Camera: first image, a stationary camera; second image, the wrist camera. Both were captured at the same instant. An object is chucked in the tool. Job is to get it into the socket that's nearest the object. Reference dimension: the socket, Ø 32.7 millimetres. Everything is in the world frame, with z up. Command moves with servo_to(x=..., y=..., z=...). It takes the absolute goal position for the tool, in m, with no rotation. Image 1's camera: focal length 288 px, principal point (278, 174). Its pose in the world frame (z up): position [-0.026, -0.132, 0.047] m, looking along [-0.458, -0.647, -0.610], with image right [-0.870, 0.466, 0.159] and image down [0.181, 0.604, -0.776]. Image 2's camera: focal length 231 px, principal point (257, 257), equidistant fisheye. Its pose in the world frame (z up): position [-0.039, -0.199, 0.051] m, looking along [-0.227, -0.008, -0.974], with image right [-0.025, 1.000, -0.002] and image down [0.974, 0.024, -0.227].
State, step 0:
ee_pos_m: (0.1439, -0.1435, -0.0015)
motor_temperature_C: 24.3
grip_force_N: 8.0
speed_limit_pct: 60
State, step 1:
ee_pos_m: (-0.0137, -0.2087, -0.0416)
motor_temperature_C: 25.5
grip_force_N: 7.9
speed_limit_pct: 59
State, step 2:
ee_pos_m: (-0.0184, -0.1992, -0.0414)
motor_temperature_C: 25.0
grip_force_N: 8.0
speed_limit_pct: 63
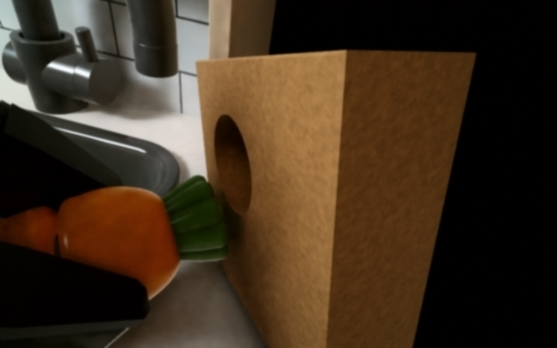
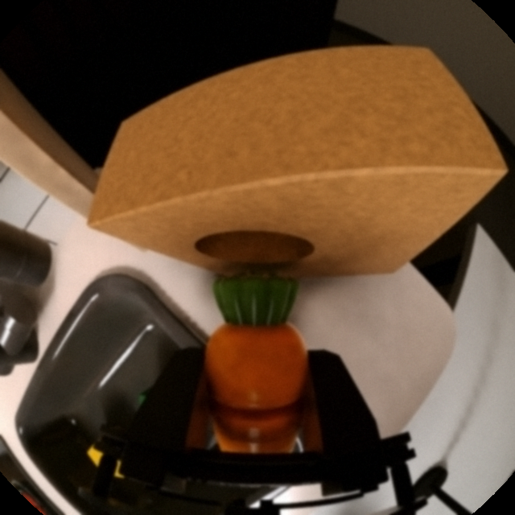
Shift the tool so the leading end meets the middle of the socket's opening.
servo_to(x=-0.0204, y=-0.1994, z=-0.0204)
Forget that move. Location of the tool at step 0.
(0.1439, -0.1435, -0.0015)
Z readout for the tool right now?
-0.0414 m
